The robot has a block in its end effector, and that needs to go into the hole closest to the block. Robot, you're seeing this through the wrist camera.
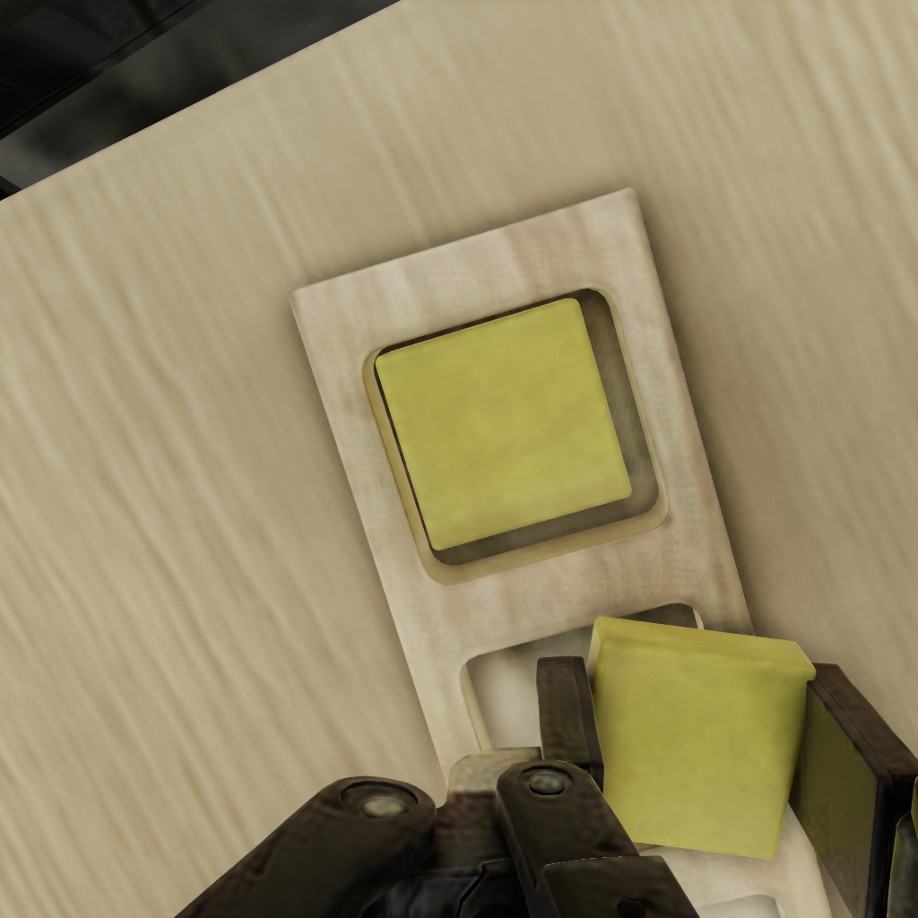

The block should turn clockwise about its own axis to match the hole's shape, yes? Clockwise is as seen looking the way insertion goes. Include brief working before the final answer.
Across its leading end, its midline runs from x=578, y=707 to x=778, y=733
Matched to the hole, that would run from x=581, y=746 to x=777, y=694
So it's rolled about 24° clockwise
Answer: no

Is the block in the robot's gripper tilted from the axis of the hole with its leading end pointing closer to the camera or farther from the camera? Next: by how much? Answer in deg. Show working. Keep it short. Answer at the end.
If it were straight, the block would be seen about 24° from end-on
It's seen about 28° from end-on
Its back end leans 28 - 24 = 4° farther from the camera, so its leading end points closer to the camera
Answer: closer, 4°

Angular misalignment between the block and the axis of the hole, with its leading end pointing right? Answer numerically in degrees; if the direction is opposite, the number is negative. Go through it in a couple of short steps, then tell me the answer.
Leading end at x=678, y=720
10 mm back along its center line: x=690, y=751
If it were straight, that would be at x=688, y=747
The difference has a component of 0.9 px right
At about 6.87 px/mm, that's 0.9 / 6.87 = 0.1 mm
Its back end leans asin(0.1 / 10) = 1° that way, so its leading end points left
Answer: -1

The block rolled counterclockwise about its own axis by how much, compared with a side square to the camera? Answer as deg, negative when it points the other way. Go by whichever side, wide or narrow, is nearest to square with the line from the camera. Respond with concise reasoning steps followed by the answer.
Across its leading end, its midline runs from x=578, y=707 to x=778, y=733
Square to the camera, that would run from x=584, y=754 to x=774, y=686
So it's rolled about 30° clockwise
Answer: -30

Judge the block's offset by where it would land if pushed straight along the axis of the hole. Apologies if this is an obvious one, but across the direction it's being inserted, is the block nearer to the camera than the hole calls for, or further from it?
nearer

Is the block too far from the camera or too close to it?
Too close to the camera, by 1.4 mm.

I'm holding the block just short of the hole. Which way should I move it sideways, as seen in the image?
Left.

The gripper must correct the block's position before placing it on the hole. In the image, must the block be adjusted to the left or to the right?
To the left

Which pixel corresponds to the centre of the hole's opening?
x=606, y=742

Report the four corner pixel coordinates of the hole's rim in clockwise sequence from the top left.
x=453, y=661, x=697, y=596, x=759, y=822, x=520, y=880

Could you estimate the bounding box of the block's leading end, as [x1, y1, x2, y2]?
[563, 613, 797, 823]

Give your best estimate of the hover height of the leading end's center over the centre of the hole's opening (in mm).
1.9 mm

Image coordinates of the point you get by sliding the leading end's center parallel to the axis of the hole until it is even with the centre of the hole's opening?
x=676, y=715
